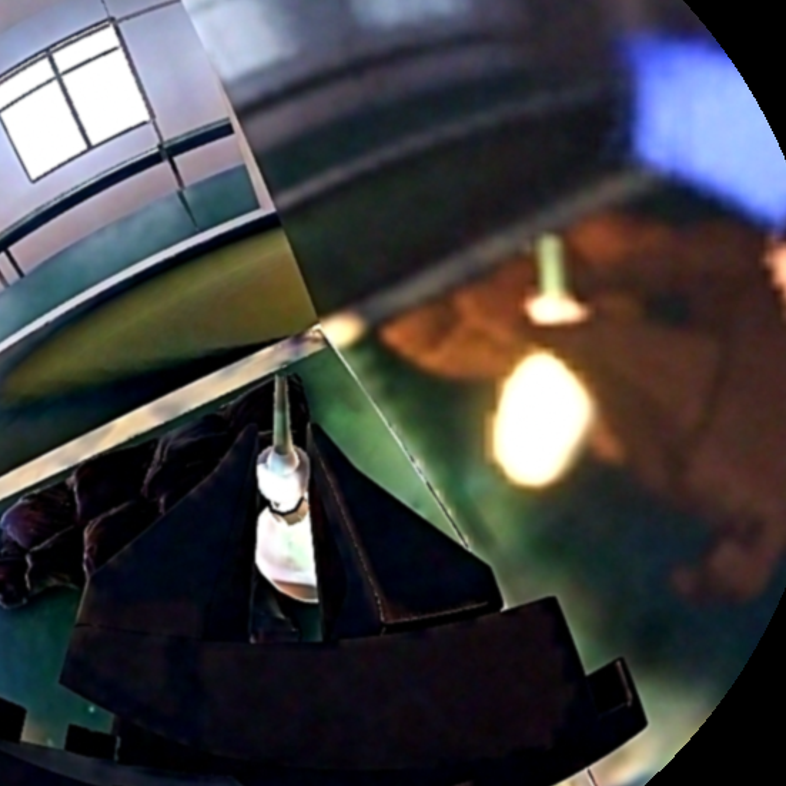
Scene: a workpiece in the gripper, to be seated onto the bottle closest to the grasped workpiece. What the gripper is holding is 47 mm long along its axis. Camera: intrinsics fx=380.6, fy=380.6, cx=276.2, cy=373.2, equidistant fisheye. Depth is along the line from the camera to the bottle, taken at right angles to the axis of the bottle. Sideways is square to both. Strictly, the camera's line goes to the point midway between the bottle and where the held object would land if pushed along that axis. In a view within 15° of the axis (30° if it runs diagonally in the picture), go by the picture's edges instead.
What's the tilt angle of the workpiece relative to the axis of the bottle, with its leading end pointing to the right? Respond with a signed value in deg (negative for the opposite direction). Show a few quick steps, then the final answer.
Leading end at (283, 481)
30 mm back along its center line: (281, 421)
If it were straight, that would be at (252, 423)
The difference has a component of 26.9 px to the right
At about 3.95 px/mm, that's 26.9 / 3.95 = 6.8 mm
Its top leans asin(6.8 / 30) = 13° that way, so its leading end points to the left
=> -13
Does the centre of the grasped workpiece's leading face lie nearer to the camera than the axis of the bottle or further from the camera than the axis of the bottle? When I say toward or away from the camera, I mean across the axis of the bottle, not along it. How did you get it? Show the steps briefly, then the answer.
Leading end at (283, 481), bottle at (284, 498)
Gap along the axis ≈ 2.3 mm
Pushed straight on, it lands at (285, 485)
Its miss has a component of 11.6 px further from the camera
Scale that way ≈ 2.66 px/mm
Offset = 11.6 / 2.66 = 4.4 mm
=> further
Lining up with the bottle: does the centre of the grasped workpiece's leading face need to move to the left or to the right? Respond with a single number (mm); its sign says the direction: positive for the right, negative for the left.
-2.3
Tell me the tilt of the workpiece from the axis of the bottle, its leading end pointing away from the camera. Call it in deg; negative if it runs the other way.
6
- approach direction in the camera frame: [0.28, 0.70, 0.66]
